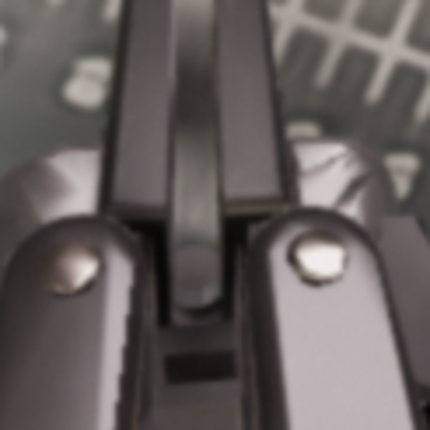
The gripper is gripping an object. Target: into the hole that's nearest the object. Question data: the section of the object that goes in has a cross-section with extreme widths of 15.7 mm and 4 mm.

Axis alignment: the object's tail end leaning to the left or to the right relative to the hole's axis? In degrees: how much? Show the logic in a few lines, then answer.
Leading end at (193, 316)
30 mm back along its center line: (193, 133)
If it were straight, that would be at (179, 133)
The difference has a component of 14.2 px to the right
At about 6.98 px/mm, that's 14.2 / 6.98 = 2.0 mm
Its tail end leans asin(2.0 / 30) = 4° that way, so its leading end points to the left
Final answer: 4° right
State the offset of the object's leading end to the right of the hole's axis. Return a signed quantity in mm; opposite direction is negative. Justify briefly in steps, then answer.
Leading end at (193, 316), hole at (222, 365)
Gap along the axis ≈ 1.8 mm
Pushed straight in, it lands at (194, 326)
Its miss has a component of 25.3 px to the left
Scale that way ≈ 6.83 px/mm
Offset = 25.3 / 6.83 = 3.7 mm
Final answer: -3.7
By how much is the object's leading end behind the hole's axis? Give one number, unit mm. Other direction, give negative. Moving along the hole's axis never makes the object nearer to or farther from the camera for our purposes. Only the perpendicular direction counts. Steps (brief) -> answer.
Leading end at (193, 316), hole at (222, 365)
Gap along the axis ≈ 1.8 mm
Pushed straight in, it lands at (194, 326)
Its miss has a component of 41.6 px away from the viewer
Scale that way ≈ 4.92 px/mm
Offset = 41.6 / 4.92 = 8.5 mm
Final answer: 8.5
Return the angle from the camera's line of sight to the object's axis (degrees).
52
